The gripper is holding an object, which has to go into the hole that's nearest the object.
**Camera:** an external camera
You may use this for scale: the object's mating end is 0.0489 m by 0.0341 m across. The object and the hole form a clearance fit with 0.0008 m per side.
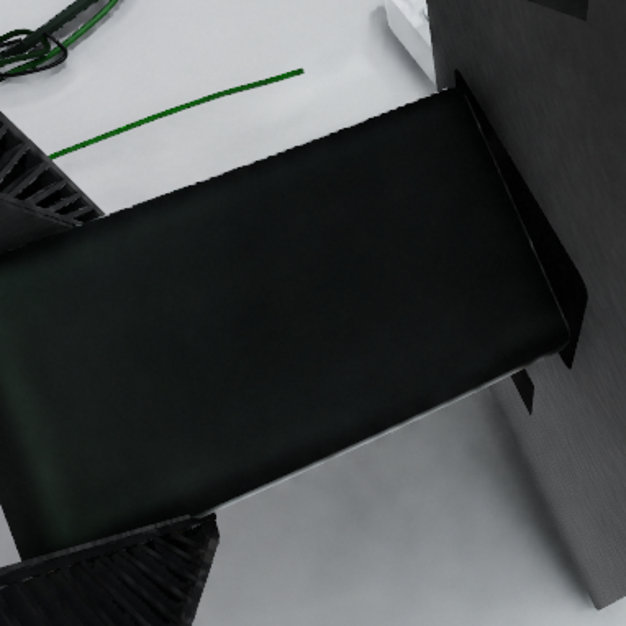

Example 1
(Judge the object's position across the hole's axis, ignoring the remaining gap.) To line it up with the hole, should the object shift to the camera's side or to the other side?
the camera's side

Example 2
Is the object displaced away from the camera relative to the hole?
Yes
